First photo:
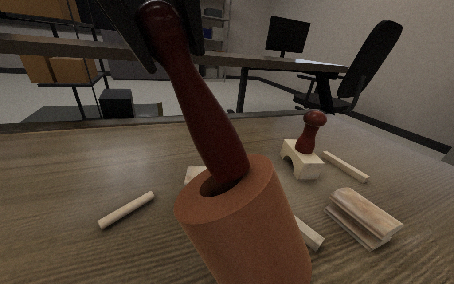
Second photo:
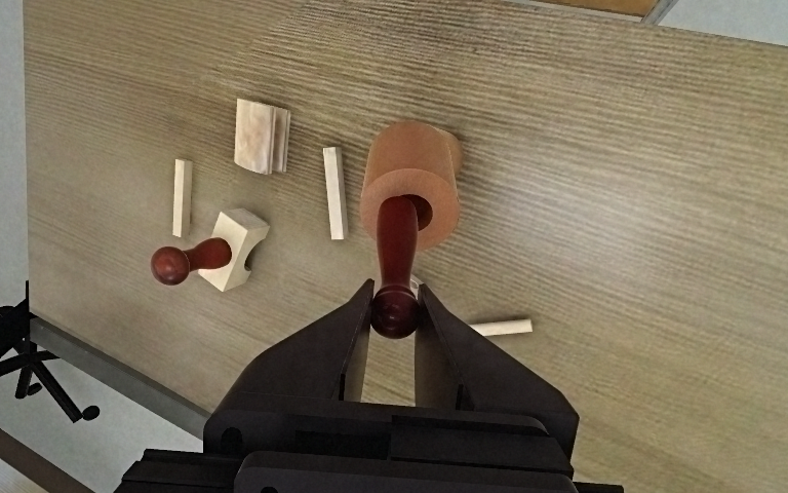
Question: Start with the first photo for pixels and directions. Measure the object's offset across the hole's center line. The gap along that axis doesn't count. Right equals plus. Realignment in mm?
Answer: -6 mm
